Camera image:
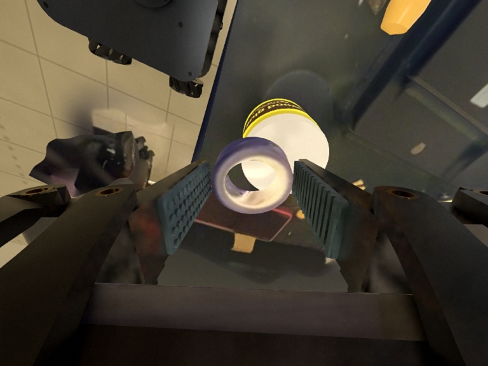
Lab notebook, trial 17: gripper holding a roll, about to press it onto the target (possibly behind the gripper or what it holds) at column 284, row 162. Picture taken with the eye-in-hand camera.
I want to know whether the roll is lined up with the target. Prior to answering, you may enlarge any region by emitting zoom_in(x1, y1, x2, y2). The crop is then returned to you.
zoom_in(120, 40, 370, 290)
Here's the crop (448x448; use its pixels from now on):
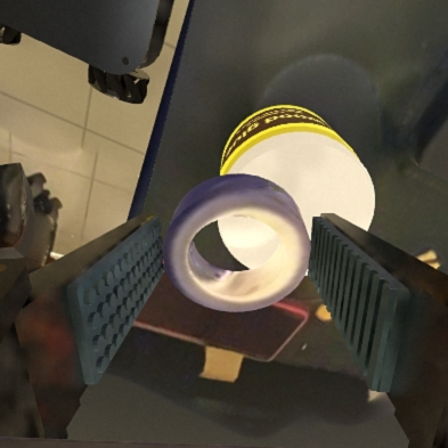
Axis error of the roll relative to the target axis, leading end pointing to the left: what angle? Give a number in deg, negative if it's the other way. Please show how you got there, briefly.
Leading end at [236, 236]
10 mm back along its center line: [236, 250]
If it were straight, that would be at [236, 250]
The difference has a component of 0.3 px to the right
At about 2.57 px/mm, that's 0.3 / 2.57 = 0.1 mm
Its rear end leans asin(0.1 / 10) = 1° that way, so its leading end points to the left
Answer: 1
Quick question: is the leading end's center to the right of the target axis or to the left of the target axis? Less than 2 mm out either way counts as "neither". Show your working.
Leading end at [236, 236], target at [294, 219]
Gap along the axis ≈ 25.3 mm
Pushed straight on, it lands at [236, 208]
Its miss has a component of 55.4 px to the left
Scale that way ≈ 2.09 px/mm
Offset = 55.4 / 2.09 = 26.5 mm
Answer: left
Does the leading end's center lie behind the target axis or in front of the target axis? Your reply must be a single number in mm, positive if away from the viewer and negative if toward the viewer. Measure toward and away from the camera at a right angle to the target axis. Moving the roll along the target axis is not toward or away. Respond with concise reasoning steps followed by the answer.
Leading end at [236, 236], target at [294, 219]
Gap along the axis ≈ 25.3 mm
Pushed straight on, it lands at [236, 208]
Its miss has a component of 21.0 px toward the viewer
Scale that way ≈ 1.83 px/mm
Offset = 21.0 / 1.83 = 11.5 mm
Answer: -11.5
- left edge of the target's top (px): [219, 232]
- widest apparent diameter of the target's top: 160 px
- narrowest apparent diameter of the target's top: 133 px
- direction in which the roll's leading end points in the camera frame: [0.03, -0.58, 0.82]
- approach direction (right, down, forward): [0.04, -0.59, 0.81]
